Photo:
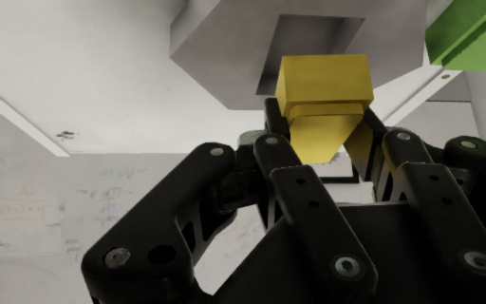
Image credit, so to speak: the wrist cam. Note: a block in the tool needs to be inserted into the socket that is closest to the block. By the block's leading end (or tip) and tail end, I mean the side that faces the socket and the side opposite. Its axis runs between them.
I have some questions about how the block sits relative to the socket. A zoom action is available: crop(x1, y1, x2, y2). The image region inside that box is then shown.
crop(230, 0, 450, 220)
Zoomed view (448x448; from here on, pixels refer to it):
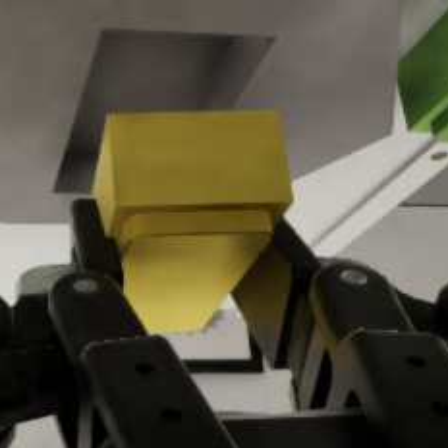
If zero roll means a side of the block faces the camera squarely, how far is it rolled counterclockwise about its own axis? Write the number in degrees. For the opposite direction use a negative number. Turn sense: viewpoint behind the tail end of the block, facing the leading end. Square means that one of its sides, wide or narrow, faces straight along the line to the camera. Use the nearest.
-13
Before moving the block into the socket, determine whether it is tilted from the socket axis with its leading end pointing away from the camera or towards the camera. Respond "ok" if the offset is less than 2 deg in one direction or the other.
ok
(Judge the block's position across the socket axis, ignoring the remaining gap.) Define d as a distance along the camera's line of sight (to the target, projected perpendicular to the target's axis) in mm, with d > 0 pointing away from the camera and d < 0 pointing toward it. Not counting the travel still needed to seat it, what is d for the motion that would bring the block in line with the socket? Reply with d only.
6
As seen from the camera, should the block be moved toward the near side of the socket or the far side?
far
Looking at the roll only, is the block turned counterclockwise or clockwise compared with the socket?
Counterclockwise
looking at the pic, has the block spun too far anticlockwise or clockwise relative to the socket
anticlockwise
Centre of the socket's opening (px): (145, 128)
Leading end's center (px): (161, 194)
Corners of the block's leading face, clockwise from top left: (107, 112), (278, 108), (198, 250), (80, 253)
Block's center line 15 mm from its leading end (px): (167, 255)
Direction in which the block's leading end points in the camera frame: [-0.03, -0.94, 0.33]
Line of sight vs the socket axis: 58 deg
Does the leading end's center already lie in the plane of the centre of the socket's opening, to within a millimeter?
No
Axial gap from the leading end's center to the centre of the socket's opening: 21 mm
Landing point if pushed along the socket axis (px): (153, 114)
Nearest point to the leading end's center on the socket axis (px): (153, 206)
